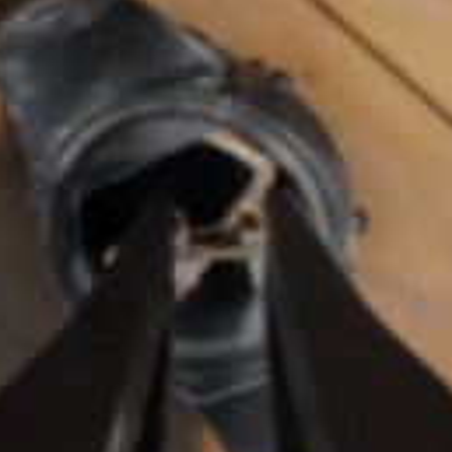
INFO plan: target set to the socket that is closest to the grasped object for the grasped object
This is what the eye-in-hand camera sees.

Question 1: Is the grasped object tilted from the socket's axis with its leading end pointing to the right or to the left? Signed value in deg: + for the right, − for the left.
-8
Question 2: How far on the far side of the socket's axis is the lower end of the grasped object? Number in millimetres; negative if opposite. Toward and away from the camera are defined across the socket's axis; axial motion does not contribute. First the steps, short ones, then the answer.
Leading end at (218, 237), socket at (187, 239)
Gap along the axis ≈ 3.5 mm
Pushed straight in, it lands at (221, 223)
Its miss has a component of 22.9 px nearer to the camera
Scale that way ≈ 6.3 px/mm
Offset = 22.9 / 6.3 = 3.6 mm
=> -3.6
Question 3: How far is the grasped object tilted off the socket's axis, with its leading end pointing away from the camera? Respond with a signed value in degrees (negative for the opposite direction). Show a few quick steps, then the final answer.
Leading end at (218, 237)
10 mm back along its center line: (217, 304)
If it were straight, that would be at (210, 281)
The difference has a component of 24.2 px further from the camera
At about 7.01 px/mm, that's 24.2 / 7.01 = 3.5 mm
Its rear end leans asin(3.5 / 10) = 20° that way, so its leading end points nearer to the camera
=> -20
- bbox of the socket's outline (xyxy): [67, 122, 313, 349]
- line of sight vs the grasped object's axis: 53°
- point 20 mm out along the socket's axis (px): (164, 332)
